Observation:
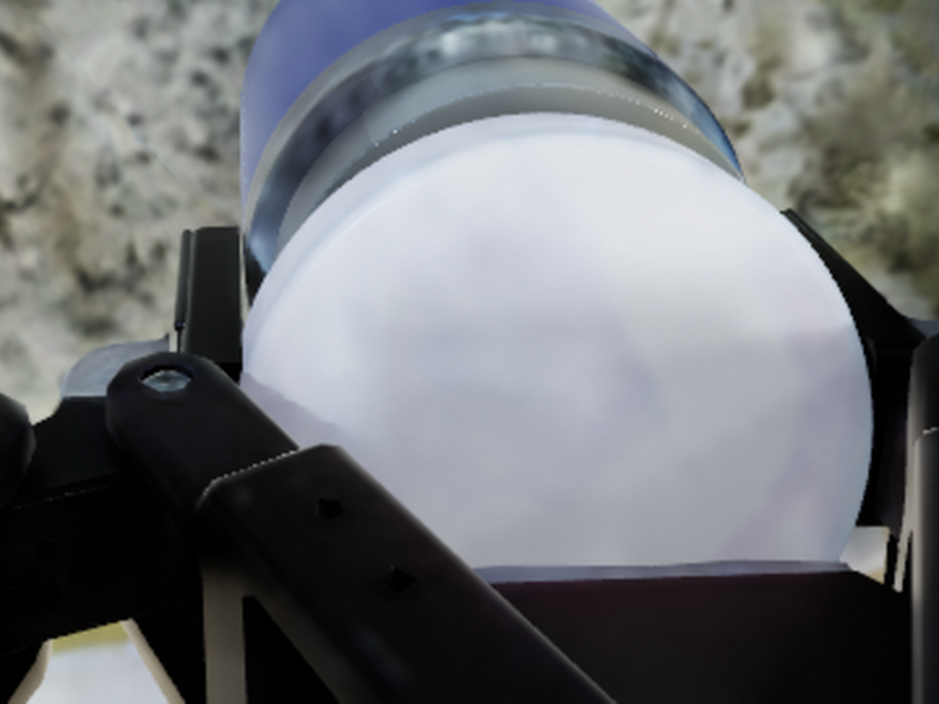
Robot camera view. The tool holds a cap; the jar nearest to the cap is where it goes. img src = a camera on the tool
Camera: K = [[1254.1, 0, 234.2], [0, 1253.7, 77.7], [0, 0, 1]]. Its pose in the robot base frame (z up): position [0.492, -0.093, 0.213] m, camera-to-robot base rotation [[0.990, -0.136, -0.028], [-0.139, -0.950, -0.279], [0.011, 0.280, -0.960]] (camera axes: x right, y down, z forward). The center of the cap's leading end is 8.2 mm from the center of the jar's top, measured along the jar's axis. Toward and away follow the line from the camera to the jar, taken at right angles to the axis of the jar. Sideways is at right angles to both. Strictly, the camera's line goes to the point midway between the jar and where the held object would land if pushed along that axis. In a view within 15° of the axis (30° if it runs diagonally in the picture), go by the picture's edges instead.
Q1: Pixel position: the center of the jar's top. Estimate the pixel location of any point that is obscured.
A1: (526, 325)

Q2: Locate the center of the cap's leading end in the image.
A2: (529, 407)

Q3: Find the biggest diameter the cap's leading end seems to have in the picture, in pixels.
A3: 607 px

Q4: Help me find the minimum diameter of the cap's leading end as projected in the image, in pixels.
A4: 562 px

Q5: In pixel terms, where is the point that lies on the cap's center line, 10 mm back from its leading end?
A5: (551, 446)

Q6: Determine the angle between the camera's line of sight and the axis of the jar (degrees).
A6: 30 degrees

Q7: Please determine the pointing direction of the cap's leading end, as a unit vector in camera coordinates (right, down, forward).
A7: [0.00, -0.14, 0.99]

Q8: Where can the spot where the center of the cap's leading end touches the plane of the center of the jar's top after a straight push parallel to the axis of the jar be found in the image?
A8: (512, 370)

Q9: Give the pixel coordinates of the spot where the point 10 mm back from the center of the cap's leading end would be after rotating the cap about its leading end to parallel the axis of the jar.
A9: (552, 459)

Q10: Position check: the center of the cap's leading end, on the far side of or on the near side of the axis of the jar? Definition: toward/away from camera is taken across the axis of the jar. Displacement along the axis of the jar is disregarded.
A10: far side

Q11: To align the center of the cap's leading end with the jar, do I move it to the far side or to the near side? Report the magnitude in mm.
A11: near side, 4.7 mm

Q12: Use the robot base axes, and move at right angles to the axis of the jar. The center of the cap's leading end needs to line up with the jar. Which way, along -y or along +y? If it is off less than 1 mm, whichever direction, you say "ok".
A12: +y

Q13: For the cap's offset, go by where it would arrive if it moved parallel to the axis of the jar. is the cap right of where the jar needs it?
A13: no

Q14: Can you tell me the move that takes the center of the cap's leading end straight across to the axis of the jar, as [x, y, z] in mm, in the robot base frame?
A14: [2.0, 5.5, 0.0]

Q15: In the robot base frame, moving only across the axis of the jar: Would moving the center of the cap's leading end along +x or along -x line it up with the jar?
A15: +x

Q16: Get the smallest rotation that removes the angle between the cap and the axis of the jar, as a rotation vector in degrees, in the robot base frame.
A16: [8, 0, 0]

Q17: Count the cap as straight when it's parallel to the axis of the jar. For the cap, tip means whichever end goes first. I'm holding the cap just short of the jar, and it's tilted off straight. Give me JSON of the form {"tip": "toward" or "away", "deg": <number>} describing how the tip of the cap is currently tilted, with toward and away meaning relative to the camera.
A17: {"tip": "away", "deg": 8}

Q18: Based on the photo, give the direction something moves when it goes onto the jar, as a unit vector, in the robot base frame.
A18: [0.00, 0.00, -1.00]

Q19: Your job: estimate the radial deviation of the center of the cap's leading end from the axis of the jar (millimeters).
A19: 5.9 mm
